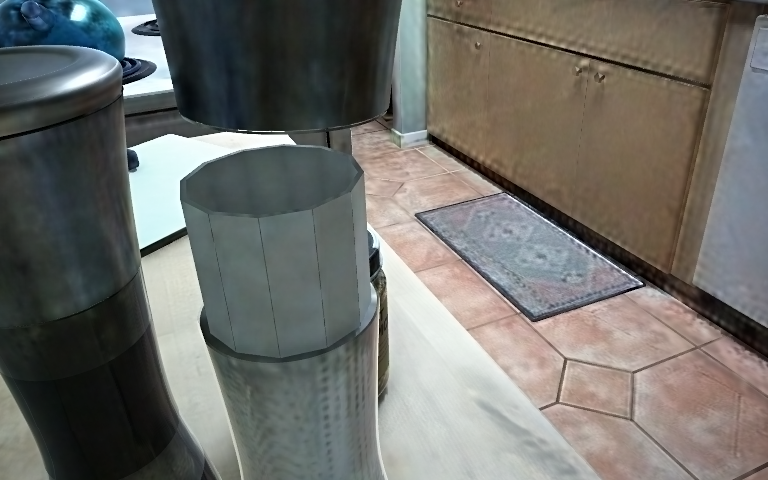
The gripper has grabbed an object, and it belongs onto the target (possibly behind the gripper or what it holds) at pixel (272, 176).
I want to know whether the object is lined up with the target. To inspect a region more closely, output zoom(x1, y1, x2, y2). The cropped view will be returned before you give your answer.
zoom(10, 0, 450, 440)
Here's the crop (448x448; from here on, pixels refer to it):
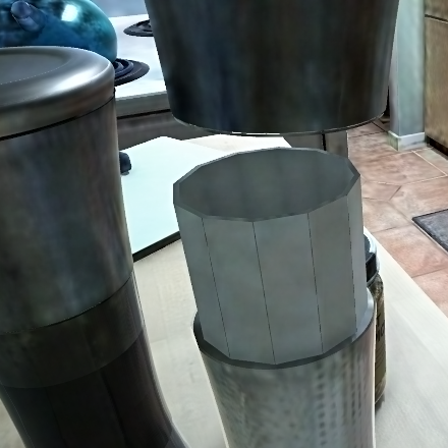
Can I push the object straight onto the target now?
No. Swing the object's top 4° left and 3° to the near side, pivoting on its bottom. Move the object 5.4 mm left and 7.2 mm to the near side. Then guide it straight on.
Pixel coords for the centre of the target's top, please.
(266, 179)
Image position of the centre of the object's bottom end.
(281, 108)
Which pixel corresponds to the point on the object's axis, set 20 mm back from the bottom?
(276, 16)
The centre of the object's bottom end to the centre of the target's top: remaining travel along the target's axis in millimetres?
14.1 mm
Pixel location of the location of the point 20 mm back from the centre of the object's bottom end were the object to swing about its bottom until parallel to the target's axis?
(270, 17)
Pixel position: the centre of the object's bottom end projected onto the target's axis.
(258, 119)
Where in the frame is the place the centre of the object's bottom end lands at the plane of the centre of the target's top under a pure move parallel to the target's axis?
(288, 165)
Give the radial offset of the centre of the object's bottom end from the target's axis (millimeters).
9.0 mm
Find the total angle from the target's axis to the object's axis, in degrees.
5°
